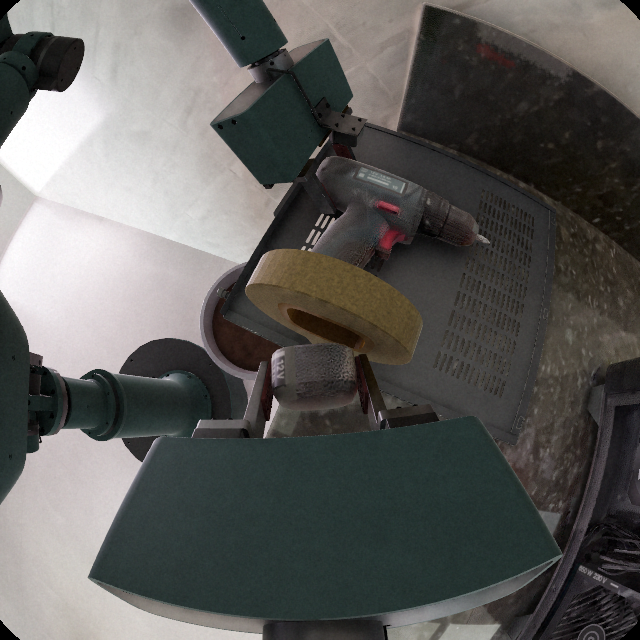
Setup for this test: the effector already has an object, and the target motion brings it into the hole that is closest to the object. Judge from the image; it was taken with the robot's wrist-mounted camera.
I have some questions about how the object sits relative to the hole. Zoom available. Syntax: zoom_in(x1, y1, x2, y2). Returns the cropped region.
zoom_in(230, 250, 410, 430)
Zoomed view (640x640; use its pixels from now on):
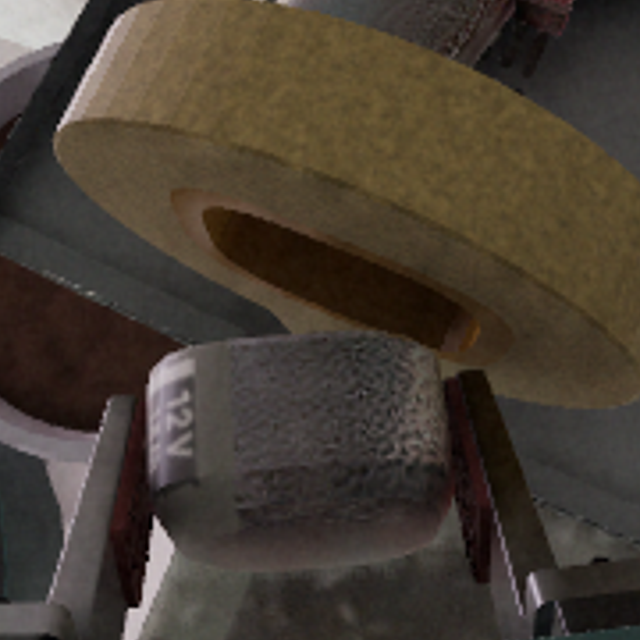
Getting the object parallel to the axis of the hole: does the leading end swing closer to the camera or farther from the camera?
closer
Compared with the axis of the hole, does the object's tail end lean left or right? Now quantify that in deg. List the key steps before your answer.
Leading end at (295, 388)
30 mm back along its center line: (306, 543)
If it were straight, that would be at (231, 535)
The difference has a component of 70.7 px right
At about 5.55 px/mm, that's 70.7 / 5.55 = 12.7 mm
Its tail end leans asin(12.7 / 30) = 25° that way, so its leading end points left
So: 25° right
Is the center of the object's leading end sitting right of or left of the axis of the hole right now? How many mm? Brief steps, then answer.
Leading end at (295, 388), hole at (339, 285)
Gap along the axis ≈ 21.4 mm
Pushed straight in, it lands at (340, 286)
Its miss has a component of 1.4 px right
Scale that way ≈ 5.25 px/mm
Offset = 1.4 / 5.25 = 0.3 mm
So: 0.3 mm right
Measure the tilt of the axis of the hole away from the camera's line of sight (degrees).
78
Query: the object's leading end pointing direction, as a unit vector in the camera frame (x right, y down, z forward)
[-0.07, -0.86, 0.50]
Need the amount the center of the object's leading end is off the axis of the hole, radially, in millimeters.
0.3
